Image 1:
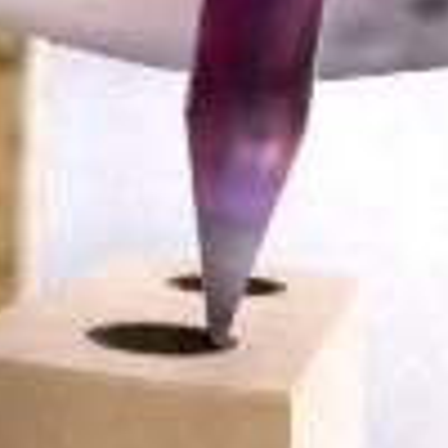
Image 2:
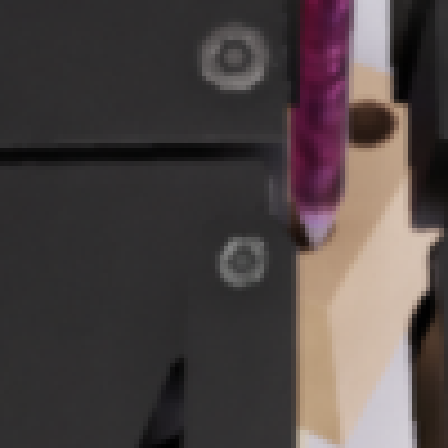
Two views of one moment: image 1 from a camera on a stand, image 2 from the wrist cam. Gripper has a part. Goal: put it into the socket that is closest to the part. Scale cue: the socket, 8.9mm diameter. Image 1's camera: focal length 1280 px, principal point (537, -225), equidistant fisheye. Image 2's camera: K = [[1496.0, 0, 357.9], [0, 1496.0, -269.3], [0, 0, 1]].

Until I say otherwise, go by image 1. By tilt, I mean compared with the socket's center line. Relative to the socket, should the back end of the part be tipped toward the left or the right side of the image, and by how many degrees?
Toward the left side, 6 degrees
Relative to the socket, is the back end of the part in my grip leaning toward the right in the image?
Yes
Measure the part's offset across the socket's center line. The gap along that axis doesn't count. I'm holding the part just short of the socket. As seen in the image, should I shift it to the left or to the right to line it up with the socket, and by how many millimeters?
To the left, 3.7 mm
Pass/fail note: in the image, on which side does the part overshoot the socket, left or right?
Right
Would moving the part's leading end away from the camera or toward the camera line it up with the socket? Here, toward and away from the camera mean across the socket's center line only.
Away
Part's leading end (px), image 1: (217, 341)
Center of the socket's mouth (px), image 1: (162, 338)
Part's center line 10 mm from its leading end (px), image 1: (235, 194)
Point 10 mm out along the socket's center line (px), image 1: (165, 196)
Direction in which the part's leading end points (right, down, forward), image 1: [-0.13, 0.97, -0.22]
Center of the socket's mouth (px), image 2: (301, 225)
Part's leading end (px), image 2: (316, 248)
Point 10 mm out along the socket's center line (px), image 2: (296, 183)
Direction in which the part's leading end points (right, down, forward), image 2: [-0.03, 0.80, 0.60]
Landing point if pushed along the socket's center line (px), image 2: (316, 253)
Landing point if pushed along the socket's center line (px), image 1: (216, 356)
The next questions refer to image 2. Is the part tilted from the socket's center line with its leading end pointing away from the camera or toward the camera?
Away
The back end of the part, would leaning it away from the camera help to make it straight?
Yes
